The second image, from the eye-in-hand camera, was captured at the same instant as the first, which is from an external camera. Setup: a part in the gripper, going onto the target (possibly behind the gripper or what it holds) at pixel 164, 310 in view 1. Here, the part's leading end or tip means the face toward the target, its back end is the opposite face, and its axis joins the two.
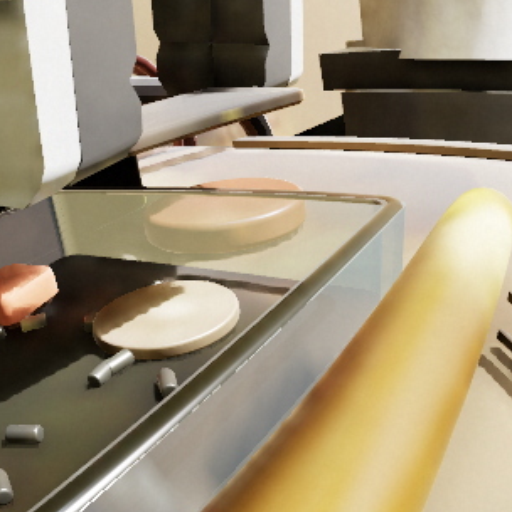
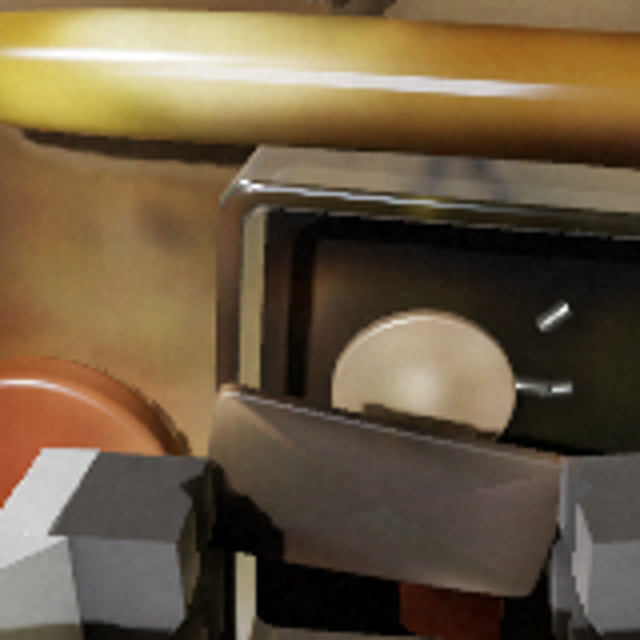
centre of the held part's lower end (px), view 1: [182, 123]
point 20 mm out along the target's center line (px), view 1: [134, 165]
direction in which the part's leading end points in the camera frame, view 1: [0.17, 0.87, 0.47]
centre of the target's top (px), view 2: [424, 398]
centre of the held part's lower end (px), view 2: [385, 492]
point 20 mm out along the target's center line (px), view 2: [427, 513]
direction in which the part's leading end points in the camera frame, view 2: [-0.04, -0.28, 0.96]
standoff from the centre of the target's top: 24.1 mm
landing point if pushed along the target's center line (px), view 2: [389, 353]
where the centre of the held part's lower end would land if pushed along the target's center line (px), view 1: [214, 301]

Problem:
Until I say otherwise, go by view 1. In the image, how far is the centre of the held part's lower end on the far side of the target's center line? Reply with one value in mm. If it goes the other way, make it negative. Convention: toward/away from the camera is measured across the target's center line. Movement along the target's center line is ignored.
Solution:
-0.2

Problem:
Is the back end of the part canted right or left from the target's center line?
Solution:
right

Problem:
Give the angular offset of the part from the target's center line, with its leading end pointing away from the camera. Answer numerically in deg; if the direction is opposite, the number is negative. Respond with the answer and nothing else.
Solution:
2.4

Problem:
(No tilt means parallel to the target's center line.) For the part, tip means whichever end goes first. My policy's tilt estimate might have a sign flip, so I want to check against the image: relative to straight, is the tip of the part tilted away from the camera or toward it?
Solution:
The tip is tilted away from the camera.

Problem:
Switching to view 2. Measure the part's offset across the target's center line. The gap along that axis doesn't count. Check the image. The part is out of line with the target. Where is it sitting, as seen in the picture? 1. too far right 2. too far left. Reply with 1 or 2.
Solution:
2

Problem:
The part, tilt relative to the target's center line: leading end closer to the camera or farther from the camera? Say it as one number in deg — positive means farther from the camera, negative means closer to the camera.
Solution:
3.3
